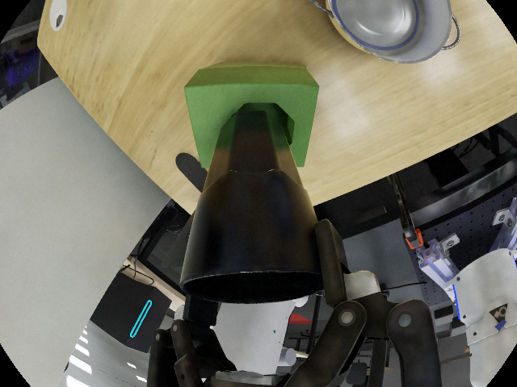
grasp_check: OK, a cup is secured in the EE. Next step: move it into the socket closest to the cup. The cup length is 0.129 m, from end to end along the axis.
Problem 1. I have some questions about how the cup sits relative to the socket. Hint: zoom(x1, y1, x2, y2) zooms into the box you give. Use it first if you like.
zoom(130, 40, 430, 340)
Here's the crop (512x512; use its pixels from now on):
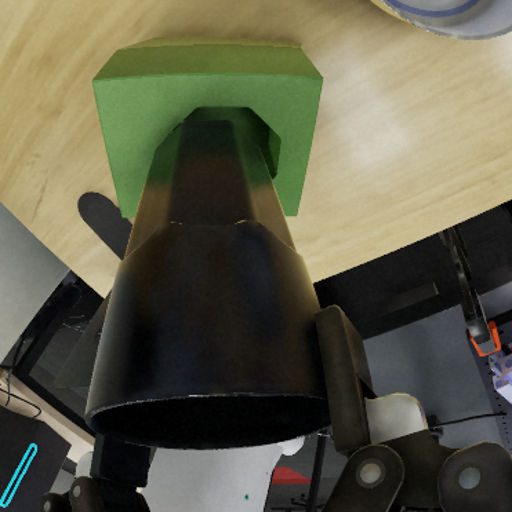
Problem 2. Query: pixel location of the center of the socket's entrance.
(222, 157)
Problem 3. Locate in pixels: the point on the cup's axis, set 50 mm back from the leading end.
(210, 233)
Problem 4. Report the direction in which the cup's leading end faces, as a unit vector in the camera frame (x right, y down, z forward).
[-0.05, -0.78, 0.63]
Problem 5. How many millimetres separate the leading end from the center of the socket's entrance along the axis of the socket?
4.5 mm
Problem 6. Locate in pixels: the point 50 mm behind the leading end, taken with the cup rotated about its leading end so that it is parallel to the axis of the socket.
(205, 232)
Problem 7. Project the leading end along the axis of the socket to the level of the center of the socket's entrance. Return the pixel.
(207, 158)
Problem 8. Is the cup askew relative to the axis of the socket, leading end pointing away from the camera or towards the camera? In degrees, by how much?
Towards, 0.7°
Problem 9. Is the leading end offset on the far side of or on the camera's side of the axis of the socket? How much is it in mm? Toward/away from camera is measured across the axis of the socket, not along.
Far side, 0.9 mm
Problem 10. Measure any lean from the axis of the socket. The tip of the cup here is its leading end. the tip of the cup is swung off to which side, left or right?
left
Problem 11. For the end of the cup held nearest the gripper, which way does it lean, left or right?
right
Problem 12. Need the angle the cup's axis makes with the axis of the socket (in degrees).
2.0°
